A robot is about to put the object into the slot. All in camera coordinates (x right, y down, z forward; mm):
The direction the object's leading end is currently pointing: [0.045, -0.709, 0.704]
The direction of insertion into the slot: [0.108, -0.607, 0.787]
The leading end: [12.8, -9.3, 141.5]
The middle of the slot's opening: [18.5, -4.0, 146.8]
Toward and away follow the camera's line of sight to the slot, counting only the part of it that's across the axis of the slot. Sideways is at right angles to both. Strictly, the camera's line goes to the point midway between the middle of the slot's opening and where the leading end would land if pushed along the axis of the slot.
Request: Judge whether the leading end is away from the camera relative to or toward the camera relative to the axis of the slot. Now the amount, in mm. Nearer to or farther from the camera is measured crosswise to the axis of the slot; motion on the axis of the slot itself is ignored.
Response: 7.6 mm toward
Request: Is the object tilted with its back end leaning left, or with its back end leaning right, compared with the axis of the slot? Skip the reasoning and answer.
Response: right
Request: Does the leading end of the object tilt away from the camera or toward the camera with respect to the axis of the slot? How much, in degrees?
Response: 8° toward
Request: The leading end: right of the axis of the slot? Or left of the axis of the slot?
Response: left
